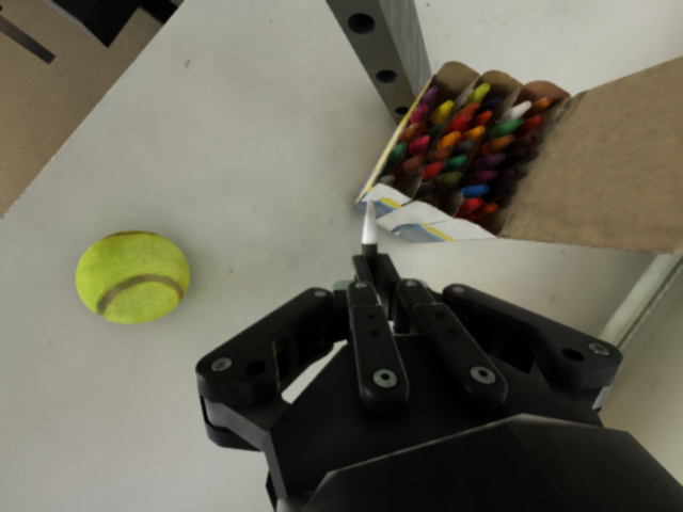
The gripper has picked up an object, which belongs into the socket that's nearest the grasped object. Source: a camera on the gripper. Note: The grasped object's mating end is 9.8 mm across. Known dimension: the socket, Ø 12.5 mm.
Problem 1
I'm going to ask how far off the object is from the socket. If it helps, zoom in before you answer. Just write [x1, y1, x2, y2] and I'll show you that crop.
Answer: [260, 30, 530, 300]
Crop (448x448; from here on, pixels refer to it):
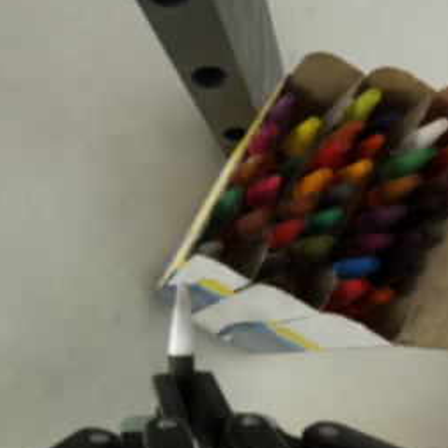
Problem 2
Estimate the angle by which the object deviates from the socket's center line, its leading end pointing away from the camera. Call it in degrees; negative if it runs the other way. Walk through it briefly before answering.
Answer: If it were straight, the object would be seen about 79° from end-on
It's seen about 88° from end-on
Its tail end leans 88 - 79 = 9° away from the camera, so its leading end points toward the camera
So: -9
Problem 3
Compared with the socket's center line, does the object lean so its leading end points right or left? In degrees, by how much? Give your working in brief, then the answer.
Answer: Leading end at (182, 281)
30 mm back along its center line: (181, 369)
If it were straight, that would be at (171, 369)
The difference has a component of 10.1 px right
At about 2.92 px/mm, that's 10.1 / 2.92 = 3.5 mm
Its tail end leans asin(3.5 / 30) = 7° that way, so its leading end points left
So: 7 degrees left
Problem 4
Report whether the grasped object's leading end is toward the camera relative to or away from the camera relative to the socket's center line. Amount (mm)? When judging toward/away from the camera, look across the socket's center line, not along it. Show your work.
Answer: Leading end at (182, 281), socket at (209, 77)
Gap along the axis ≈ 72.5 mm
Pushed straight in, it lands at (210, 68)
Its miss has a component of 8.9 px toward the camera
Scale that way ≈ 1.76 px/mm
Offset = 8.9 / 1.76 = 5.1 mm
So: 5.1 mm toward
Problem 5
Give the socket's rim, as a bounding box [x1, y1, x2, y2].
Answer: [191, 66, 227, 88]
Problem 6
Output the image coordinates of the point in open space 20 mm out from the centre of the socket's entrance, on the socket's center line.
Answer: (202, 134)
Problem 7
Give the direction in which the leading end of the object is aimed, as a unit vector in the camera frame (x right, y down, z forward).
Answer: [0.00, -0.99, -0.14]
